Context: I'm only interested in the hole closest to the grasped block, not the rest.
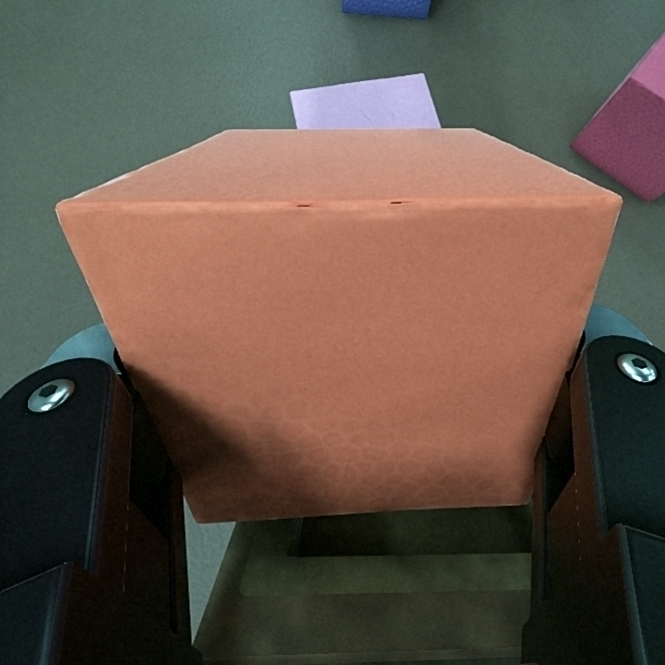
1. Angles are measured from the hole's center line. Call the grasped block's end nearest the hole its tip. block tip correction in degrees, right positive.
-2
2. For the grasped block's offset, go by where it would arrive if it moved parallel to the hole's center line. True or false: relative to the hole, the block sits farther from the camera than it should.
False
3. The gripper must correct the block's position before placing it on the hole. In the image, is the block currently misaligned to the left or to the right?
To the left
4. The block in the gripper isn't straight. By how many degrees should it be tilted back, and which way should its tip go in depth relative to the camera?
12°, tip toward the camera
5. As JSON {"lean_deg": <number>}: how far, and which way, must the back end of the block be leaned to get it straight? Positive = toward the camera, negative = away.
{"lean_deg": -12}
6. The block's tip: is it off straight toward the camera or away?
Away, by 12°.
